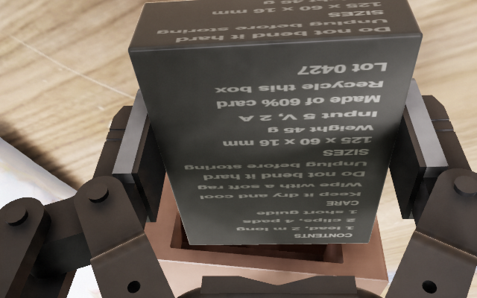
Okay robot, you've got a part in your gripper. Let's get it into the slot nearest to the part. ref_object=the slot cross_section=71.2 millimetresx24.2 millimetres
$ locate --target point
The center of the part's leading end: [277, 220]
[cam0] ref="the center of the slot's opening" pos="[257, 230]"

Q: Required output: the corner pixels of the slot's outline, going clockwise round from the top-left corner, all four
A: [179, 200], [338, 214], [343, 263], [169, 247]

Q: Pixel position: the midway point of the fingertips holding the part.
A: [273, 104]

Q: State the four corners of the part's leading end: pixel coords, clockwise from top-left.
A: [195, 199], [360, 196], [369, 244], [189, 245]

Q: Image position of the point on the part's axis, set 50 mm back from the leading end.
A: [274, 133]

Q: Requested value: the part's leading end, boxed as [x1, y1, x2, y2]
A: [189, 196, 369, 245]

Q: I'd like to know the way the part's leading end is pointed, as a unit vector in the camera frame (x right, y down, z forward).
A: [0.08, 0.68, 0.73]

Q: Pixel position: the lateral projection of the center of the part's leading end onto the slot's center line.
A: [260, 215]

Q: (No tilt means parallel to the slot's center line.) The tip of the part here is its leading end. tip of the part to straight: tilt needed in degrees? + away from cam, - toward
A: -3°

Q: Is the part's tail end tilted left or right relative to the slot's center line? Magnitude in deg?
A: Left, 8°

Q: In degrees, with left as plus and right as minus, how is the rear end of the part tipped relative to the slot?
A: +8°

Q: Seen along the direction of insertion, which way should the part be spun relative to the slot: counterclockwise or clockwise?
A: It should be spun clockwise.
